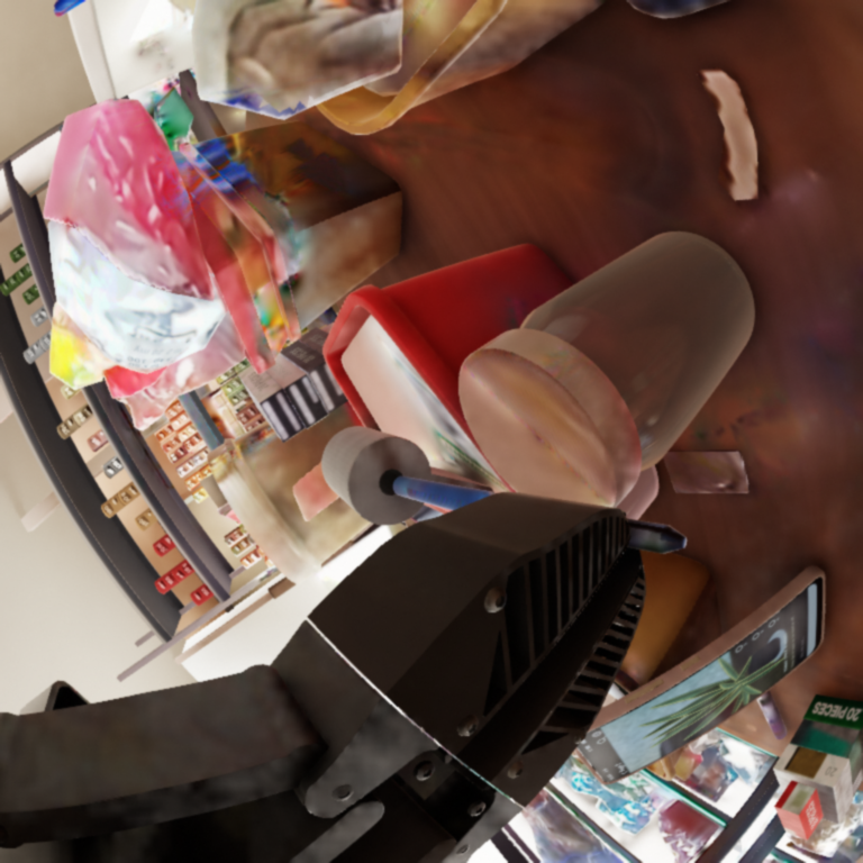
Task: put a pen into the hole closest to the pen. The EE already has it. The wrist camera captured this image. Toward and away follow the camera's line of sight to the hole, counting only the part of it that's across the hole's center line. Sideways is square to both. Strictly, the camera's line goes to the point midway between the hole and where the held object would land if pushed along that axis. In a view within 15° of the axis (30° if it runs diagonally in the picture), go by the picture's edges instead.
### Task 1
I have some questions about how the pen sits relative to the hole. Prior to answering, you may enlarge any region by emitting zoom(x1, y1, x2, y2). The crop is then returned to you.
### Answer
zoom(340, 430, 460, 550)
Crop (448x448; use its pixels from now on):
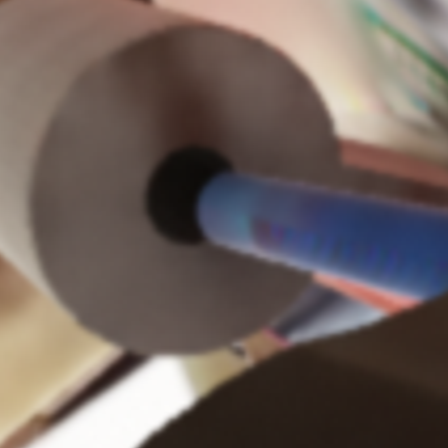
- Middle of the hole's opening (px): [192, 195]
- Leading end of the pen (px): [218, 205]
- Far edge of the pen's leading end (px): [242, 219]
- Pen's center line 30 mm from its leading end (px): [383, 243]
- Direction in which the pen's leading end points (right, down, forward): [-0.57, -0.01, 0.82]
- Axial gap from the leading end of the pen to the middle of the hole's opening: 0.9 mm
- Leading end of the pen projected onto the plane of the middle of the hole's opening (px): [215, 204]
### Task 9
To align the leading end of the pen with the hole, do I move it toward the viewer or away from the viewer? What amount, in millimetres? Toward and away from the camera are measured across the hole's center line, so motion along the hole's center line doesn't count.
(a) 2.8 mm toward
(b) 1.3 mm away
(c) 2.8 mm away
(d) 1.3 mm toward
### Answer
a
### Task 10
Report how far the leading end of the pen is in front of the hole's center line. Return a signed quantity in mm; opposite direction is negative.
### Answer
-2.8
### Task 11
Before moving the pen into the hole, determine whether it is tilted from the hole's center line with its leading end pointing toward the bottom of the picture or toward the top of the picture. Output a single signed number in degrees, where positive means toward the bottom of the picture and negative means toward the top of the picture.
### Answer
8
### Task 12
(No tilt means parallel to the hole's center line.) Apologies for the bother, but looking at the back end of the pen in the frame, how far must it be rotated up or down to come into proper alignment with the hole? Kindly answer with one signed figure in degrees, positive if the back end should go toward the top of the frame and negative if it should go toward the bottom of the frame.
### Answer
-8°
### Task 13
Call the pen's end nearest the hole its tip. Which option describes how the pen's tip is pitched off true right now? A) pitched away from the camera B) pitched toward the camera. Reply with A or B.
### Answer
B
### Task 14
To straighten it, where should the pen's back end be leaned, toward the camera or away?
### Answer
It should be leaned toward the camera.
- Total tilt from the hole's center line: 9°
